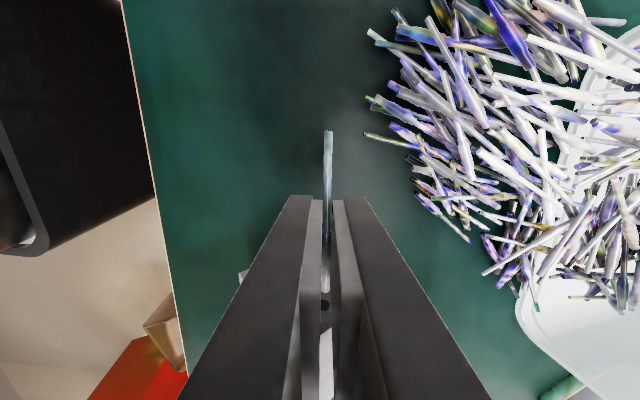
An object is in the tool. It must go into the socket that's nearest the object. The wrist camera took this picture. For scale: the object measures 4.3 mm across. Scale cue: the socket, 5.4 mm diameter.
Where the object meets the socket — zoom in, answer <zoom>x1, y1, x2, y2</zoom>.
<zoom>190, 120, 420, 350</zoom>
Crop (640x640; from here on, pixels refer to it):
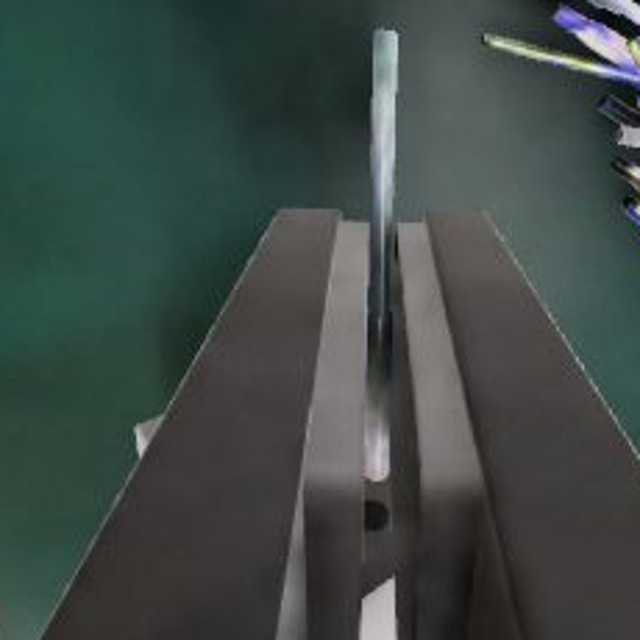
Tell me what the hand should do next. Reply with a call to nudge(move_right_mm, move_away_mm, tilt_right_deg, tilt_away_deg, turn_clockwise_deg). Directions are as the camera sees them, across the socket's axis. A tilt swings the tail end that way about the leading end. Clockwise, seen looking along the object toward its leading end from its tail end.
nudge(-0.4, 8.5, 1, -4, 0)
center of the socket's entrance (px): (371, 515)
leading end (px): (376, 473)
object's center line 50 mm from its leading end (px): (385, 42)
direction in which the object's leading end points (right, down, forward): [-0.01, 0.95, 0.31]
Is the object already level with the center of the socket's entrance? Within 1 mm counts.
no
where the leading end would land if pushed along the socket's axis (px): (371, 569)
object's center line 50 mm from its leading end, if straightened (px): (395, 45)
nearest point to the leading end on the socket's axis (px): (375, 425)
